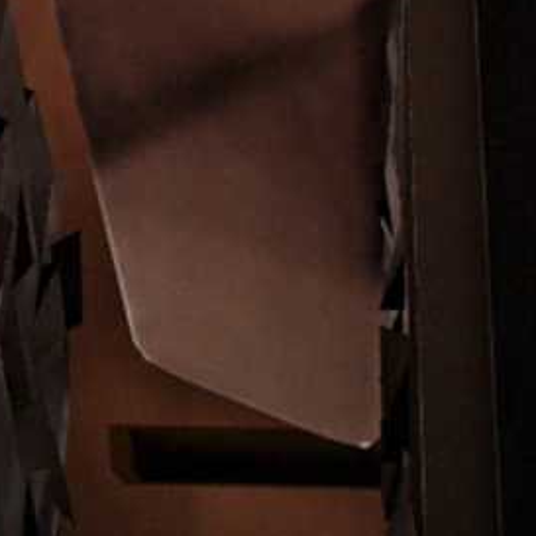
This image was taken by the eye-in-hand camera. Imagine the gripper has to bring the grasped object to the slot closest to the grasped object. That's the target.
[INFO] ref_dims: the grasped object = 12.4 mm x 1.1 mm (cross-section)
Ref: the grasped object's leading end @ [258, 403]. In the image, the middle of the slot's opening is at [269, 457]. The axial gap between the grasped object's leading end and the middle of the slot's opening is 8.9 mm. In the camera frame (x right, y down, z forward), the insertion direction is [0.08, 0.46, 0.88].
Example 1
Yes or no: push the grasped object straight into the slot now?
No. Roll the grasped object 22° counterclockwise, as seen from its tail end. Then slide it straight in.
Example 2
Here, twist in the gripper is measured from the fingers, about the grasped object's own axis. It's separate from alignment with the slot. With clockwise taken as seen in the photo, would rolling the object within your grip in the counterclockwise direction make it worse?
No
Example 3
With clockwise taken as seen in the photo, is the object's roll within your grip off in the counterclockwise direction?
No
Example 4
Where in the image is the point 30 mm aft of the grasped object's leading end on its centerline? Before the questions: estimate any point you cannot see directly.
[218, 103]
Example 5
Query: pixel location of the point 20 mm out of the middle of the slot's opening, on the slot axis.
[244, 297]
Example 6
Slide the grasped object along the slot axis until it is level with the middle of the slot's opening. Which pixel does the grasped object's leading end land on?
[268, 467]
